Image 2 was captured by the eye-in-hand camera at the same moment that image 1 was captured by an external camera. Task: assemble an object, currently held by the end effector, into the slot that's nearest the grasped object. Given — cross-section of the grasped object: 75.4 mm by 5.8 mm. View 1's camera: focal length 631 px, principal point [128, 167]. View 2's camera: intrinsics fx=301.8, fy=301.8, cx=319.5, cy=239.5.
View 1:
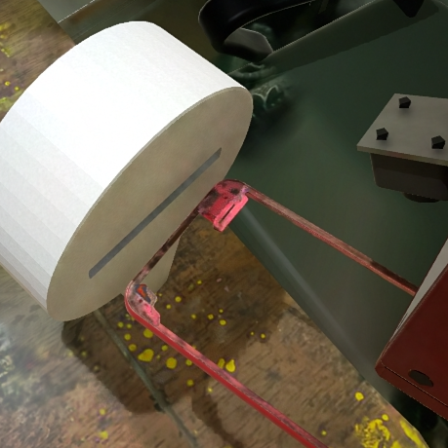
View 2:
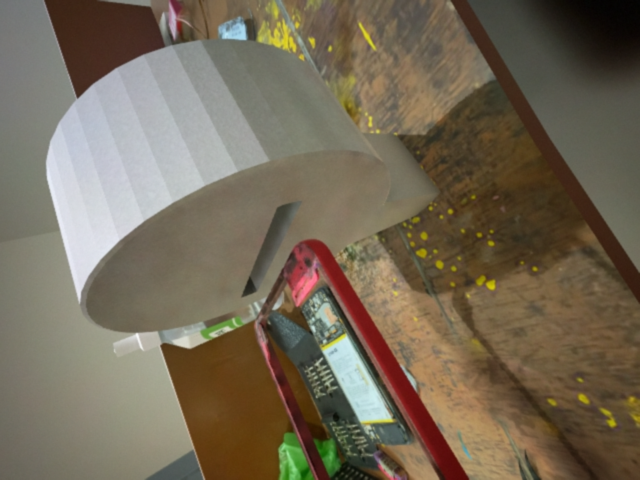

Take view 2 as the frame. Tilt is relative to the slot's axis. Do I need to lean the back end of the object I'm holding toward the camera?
No.
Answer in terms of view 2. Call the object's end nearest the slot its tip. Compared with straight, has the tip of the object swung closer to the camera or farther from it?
farther
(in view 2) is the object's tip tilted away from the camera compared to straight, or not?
yes
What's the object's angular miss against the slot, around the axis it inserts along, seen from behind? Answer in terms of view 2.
5 degrees clockwise
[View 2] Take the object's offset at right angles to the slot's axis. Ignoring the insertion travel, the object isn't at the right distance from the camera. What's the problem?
It's too far from the camera.
